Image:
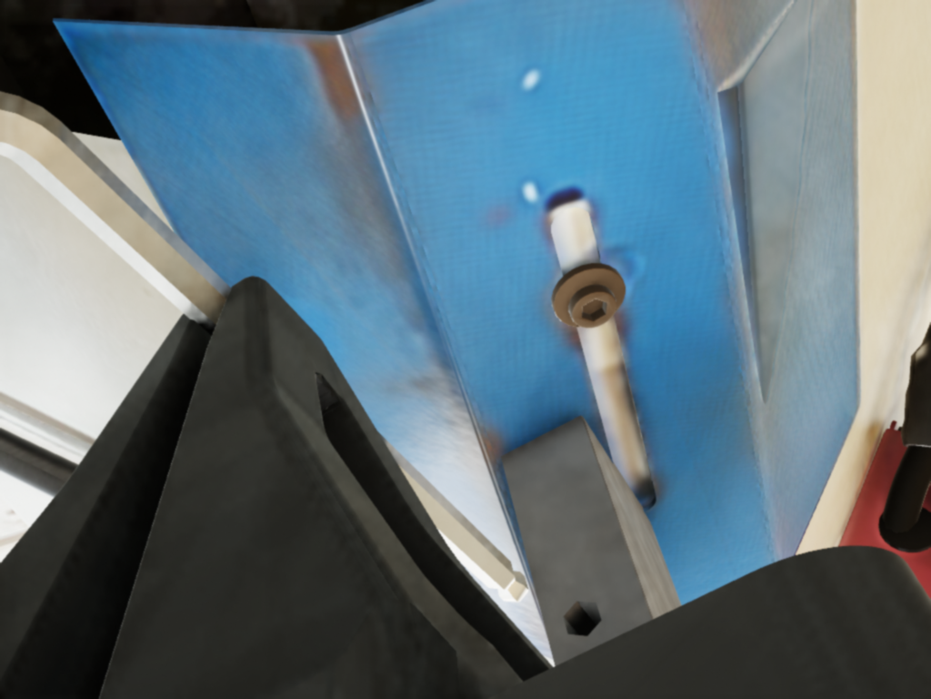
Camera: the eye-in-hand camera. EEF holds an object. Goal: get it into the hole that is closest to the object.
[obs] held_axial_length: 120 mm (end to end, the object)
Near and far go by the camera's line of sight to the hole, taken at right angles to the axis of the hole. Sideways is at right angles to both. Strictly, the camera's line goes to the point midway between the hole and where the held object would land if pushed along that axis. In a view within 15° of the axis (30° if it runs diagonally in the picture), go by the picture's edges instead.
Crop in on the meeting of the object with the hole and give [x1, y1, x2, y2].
[420, 460, 650, 690]
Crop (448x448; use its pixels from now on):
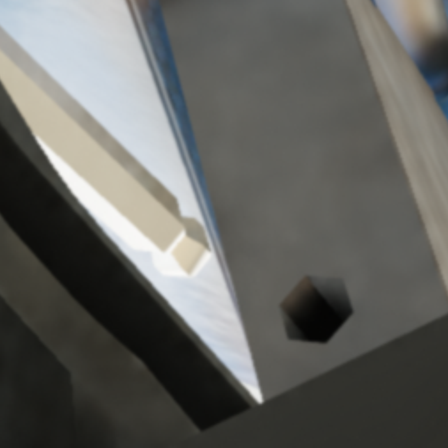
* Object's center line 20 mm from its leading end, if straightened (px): (90, 146)
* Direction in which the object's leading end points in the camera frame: [0.44, 0.54, 0.72]
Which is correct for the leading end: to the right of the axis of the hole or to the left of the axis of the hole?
Left
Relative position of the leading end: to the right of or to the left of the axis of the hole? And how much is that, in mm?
5 mm left
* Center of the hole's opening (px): (315, 308)
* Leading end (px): (190, 257)
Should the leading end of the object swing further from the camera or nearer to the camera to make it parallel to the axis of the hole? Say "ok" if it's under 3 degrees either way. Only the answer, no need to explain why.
Nearer
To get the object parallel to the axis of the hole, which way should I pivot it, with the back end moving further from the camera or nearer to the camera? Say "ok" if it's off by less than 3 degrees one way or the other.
Further
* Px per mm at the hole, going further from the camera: 9.5
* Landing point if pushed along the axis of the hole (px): (254, 327)
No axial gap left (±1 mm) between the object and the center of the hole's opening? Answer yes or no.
No
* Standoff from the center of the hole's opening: 14 mm
